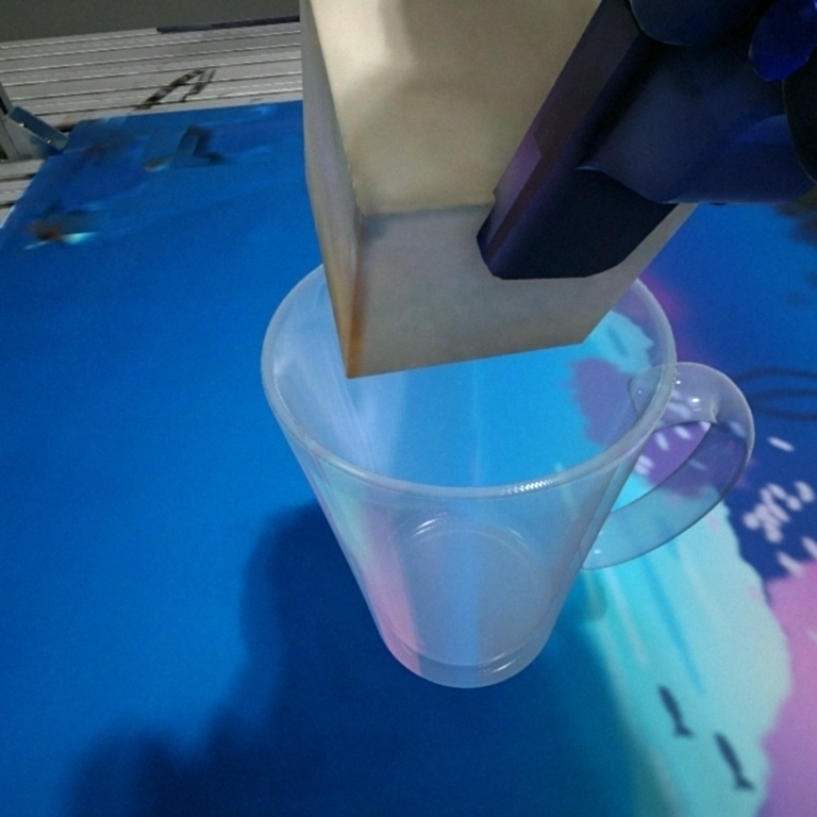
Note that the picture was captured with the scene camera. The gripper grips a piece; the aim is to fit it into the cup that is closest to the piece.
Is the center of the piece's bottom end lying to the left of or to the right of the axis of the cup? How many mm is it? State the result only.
4.6 mm left
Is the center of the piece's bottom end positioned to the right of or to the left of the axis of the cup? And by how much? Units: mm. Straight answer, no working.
4.6 mm left
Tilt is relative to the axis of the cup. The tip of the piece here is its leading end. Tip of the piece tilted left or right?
Left
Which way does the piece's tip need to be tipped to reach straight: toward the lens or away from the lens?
Toward the lens, by 22°.
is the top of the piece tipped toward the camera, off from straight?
yes
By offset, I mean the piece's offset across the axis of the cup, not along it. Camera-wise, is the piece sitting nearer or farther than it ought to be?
farther
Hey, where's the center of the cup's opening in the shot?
[462, 328]
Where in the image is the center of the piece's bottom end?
[440, 258]
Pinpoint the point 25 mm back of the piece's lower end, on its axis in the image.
[463, 177]
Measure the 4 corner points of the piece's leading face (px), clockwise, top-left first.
[305, 176], [518, 157], [583, 344], [346, 381]
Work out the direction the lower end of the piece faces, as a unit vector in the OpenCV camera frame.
[-0.12, 0.36, 0.92]
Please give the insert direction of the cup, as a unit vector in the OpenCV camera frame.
[0.06, 0.68, 0.73]
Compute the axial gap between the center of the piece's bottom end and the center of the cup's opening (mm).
13.0
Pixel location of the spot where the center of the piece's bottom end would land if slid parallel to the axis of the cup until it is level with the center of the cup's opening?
[442, 306]
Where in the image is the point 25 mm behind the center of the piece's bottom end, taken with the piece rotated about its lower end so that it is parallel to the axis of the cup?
[437, 144]
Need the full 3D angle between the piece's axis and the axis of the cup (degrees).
24
